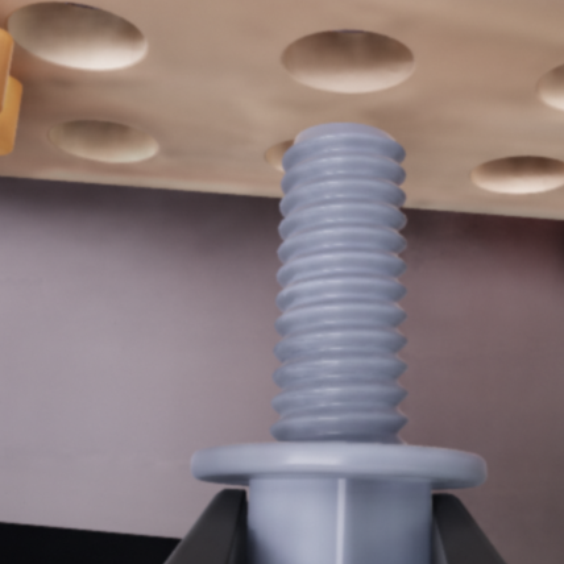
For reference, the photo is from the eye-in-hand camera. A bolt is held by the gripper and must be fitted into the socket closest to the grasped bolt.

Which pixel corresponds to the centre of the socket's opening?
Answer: (348, 62)

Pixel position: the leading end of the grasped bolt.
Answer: (347, 142)

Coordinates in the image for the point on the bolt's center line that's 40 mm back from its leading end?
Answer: (342, 468)

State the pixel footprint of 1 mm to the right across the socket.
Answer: 7.6

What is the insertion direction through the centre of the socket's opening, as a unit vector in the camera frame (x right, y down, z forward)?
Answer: [0.03, -0.92, 0.38]

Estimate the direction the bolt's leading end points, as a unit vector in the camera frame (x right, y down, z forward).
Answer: [0.02, -0.92, 0.38]

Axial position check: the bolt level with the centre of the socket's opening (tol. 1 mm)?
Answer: No

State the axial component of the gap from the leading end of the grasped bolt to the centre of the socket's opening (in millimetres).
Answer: 10.7 mm

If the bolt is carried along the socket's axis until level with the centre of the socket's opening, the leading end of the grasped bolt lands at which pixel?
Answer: (350, 68)

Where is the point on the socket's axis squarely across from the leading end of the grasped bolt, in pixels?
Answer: (345, 137)

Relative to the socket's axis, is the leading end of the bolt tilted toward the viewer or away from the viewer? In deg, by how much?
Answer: 0°

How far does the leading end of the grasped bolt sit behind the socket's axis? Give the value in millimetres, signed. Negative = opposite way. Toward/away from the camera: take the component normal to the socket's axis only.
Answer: 1.7

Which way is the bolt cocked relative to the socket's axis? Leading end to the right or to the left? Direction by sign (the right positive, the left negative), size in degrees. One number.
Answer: -1
